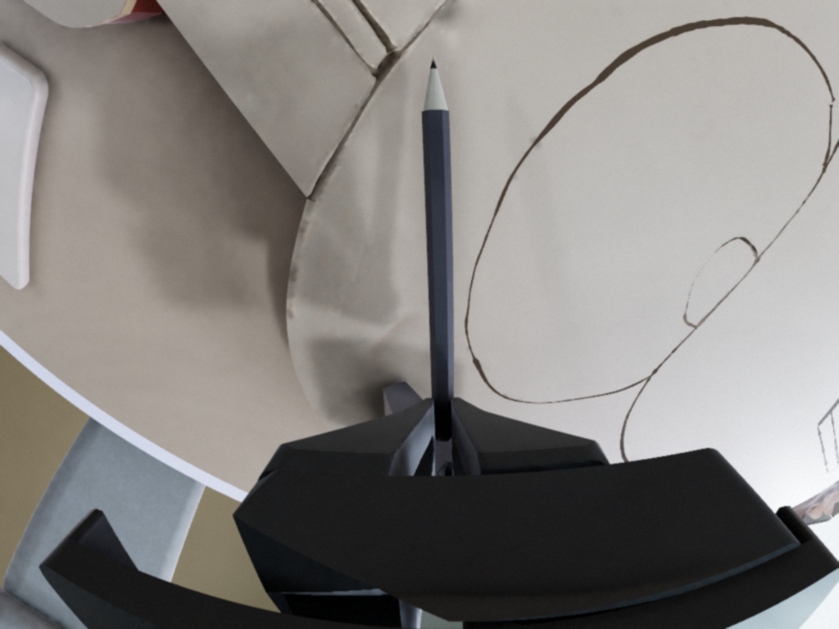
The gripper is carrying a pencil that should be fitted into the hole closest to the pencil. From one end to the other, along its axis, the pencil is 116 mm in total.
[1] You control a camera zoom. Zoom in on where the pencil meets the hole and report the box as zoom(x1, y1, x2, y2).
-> zoom(340, 350, 510, 520)
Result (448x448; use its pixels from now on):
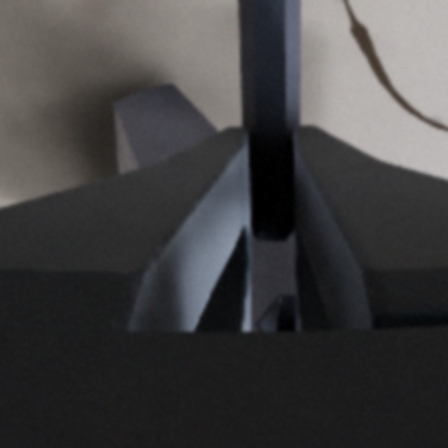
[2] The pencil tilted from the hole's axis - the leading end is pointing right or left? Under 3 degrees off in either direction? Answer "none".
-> Right
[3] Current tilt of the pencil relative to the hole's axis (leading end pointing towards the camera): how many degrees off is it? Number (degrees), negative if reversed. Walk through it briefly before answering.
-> Leading end at x=272, y=228
20 mm back along its center line: x=270, y=99
If it were straight, that would be at x=282, y=125
The difference has a component of 27.9 px away from the camera
At about 6.22 px/mm, that's 27.9 / 6.22 = 4.5 mm
Its tail end leans asin(4.5 / 20) = 13° that way, so its leading end points towards the camera
Final answer: 13
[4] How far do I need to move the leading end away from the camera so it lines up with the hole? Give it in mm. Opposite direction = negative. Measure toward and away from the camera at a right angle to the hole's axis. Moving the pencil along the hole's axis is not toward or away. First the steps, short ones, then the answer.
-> Leading end at x=272, y=228, hole at x=299, y=325
Gap along the axis ≈ 17.9 mm
Pushed straight in, it lands at x=264, y=301
Its miss has a component of 19.5 px away from the camera
Scale that way ≈ 5.88 px/mm
Offset = 19.5 / 5.88 = 3.3 mm
Final answer: -3.3
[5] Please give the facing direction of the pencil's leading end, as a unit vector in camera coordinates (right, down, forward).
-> [0.04, 0.93, 0.38]
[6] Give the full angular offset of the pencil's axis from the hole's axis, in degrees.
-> 14 degrees
